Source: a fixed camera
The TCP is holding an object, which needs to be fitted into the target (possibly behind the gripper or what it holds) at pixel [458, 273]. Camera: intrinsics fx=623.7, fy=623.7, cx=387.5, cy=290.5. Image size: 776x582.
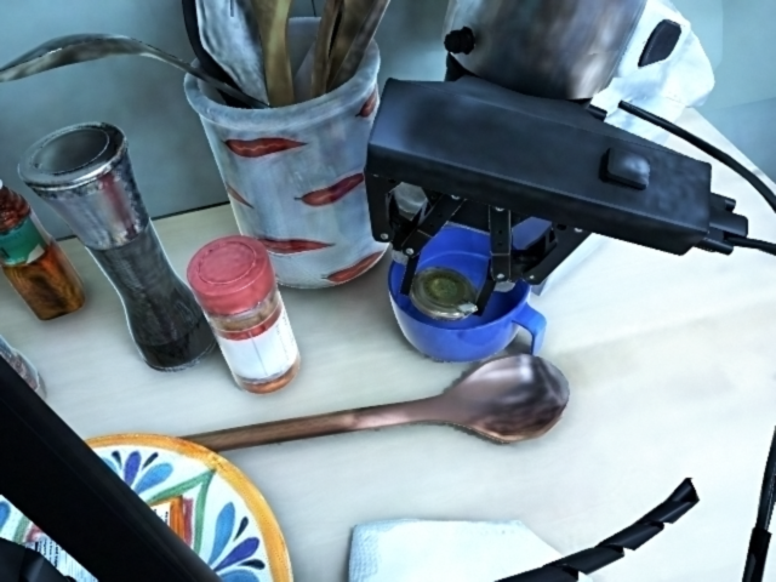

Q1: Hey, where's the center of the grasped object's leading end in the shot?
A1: (442, 295)
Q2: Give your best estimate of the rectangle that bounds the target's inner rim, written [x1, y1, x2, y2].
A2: [391, 227, 528, 326]
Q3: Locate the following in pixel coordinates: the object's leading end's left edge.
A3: (408, 290)
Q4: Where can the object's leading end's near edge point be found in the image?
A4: (443, 321)
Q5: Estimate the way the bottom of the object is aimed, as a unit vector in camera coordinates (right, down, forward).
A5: [-0.15, 0.70, 0.70]
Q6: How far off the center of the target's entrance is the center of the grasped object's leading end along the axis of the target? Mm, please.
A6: 14.4 mm
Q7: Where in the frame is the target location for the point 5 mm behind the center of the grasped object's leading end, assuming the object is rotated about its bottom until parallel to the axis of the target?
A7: (442, 290)
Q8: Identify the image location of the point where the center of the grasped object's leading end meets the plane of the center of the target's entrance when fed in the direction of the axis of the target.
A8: (443, 308)
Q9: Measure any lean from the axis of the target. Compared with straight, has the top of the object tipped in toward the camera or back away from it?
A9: It has tipped 4 degrees back away from the camera.
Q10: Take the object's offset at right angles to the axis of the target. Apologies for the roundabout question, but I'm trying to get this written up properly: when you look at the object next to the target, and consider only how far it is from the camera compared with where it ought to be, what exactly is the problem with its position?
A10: It's too close to the camera
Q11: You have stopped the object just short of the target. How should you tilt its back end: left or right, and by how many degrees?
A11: Left, 14°
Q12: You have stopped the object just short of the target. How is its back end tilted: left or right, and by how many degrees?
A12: Right, 14°
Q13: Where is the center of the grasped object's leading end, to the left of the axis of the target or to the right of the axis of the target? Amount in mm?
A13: 12.2 mm left
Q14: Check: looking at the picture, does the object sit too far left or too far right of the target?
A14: Too far left
